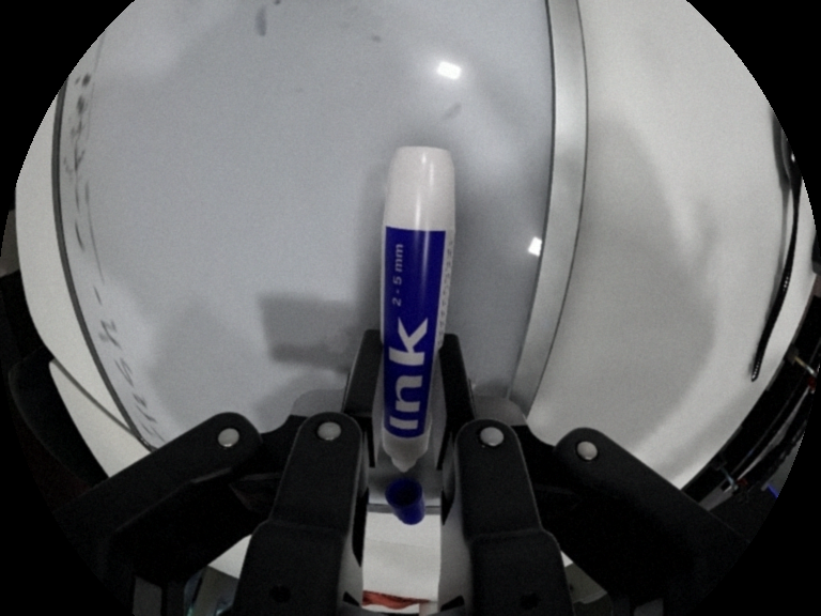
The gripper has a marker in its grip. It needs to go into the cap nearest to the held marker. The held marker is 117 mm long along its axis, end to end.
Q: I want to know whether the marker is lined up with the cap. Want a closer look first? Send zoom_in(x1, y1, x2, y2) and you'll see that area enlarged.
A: zoom_in(350, 410, 470, 530)
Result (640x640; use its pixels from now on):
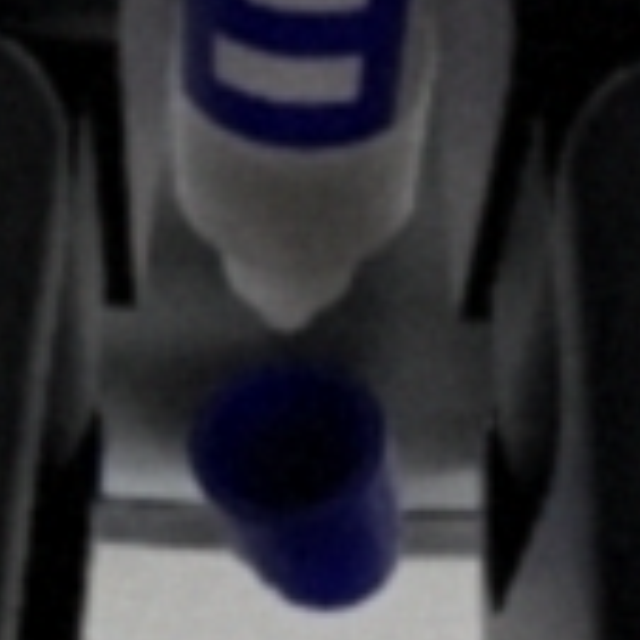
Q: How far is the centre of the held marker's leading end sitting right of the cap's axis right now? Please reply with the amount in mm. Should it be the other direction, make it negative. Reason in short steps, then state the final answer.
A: Leading end at (286, 311), cap at (286, 440)
Gap along the axis ≈ 21.4 mm
Pushed straight in, it lands at (325, 433)
Its miss has a component of 39.0 px right
Scale that way ≈ 10.95 px/mm
Offset = 39.0 / 10.95 = 3.6 mm
Final answer: +3.6
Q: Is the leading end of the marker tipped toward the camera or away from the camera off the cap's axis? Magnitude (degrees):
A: 4° away
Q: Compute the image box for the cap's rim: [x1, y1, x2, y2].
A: [207, 374, 368, 508]
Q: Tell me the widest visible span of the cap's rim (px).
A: 163
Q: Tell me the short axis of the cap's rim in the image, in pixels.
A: 132
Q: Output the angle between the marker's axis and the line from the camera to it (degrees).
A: 33
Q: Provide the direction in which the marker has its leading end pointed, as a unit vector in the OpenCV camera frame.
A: [-0.05, 0.91, 0.42]
